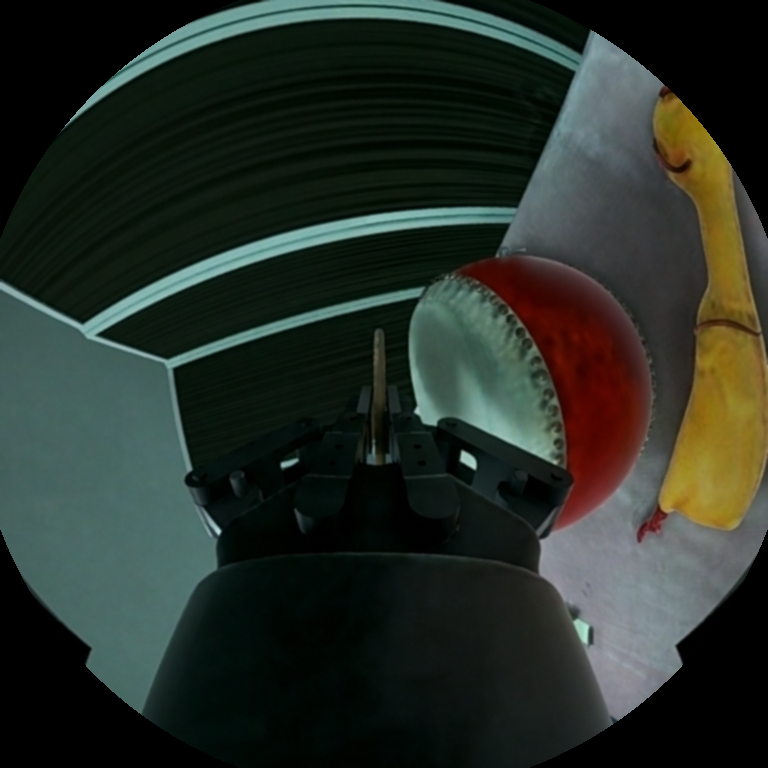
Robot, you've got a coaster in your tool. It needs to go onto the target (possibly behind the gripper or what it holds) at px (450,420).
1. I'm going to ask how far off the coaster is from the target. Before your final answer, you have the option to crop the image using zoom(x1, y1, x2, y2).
zoom(300, 180, 700, 580)
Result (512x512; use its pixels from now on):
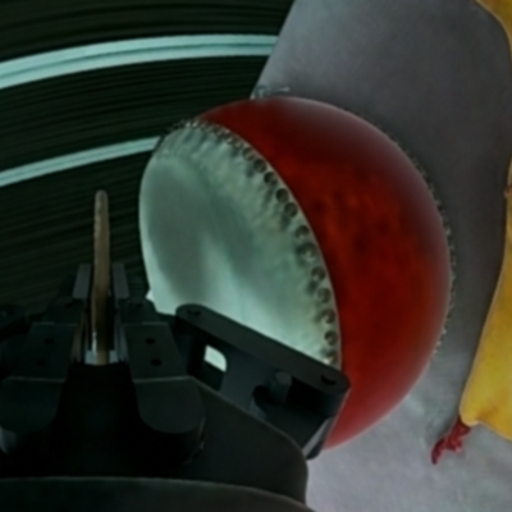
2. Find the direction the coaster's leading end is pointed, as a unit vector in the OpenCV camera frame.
[1.00, -0.01, 0.02]
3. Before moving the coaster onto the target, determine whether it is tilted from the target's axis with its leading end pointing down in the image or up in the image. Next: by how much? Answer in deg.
16 degrees down
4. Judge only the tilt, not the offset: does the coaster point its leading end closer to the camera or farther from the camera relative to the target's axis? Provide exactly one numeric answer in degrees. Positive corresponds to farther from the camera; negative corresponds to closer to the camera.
-4
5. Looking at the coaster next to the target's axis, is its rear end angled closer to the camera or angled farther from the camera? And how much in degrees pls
4 degrees farther
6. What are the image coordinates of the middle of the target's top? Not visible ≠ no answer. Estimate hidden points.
x=192, y=307
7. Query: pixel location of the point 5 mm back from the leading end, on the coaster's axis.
x=98, y=330
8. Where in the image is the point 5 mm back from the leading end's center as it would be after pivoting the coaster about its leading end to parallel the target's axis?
x=98, y=333
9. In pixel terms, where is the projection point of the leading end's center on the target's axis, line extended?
x=107, y=334
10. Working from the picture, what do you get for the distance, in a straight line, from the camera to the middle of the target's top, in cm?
22.3 cm
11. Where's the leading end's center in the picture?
x=106, y=330
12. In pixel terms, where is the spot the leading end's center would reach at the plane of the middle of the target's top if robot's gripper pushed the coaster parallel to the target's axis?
x=192, y=303
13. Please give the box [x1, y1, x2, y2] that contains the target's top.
[138, 151, 288, 451]
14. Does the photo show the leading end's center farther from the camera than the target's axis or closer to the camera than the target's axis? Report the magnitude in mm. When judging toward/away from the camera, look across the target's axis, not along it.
Unclear from this view: somewhere between 10 mm closer and 1 mm farther. I'd look again from closer, or from another side.
